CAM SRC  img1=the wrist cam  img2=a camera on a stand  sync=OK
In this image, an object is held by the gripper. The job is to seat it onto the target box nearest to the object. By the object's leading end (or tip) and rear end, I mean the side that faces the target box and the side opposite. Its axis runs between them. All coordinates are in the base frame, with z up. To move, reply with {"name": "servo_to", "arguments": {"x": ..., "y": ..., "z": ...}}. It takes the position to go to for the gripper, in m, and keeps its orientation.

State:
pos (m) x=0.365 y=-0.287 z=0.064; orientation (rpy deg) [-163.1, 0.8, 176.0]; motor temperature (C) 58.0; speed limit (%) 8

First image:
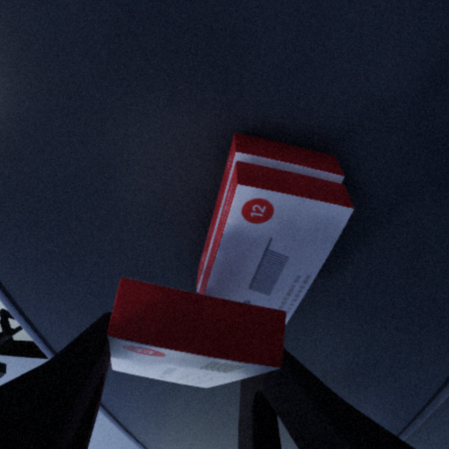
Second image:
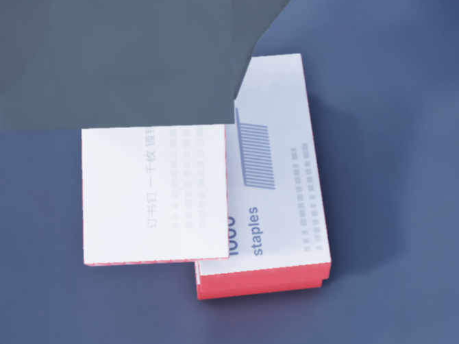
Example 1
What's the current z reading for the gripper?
0.064 m
